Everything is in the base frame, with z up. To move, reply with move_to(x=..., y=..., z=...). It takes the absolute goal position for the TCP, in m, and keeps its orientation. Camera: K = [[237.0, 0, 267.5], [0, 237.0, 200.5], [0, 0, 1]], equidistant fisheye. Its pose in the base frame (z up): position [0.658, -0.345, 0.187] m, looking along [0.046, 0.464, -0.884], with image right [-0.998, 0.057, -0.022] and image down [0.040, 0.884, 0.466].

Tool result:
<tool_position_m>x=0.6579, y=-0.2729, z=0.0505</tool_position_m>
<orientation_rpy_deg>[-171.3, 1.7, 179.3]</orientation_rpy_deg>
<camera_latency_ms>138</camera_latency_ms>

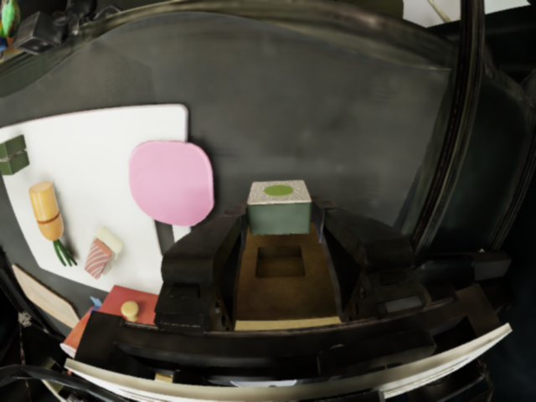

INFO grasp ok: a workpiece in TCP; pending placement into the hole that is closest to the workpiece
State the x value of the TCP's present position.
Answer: 0.6579
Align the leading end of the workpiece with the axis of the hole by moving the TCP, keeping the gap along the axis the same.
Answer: move_to(x=0.6589, y=-0.2729, z=0.0418)
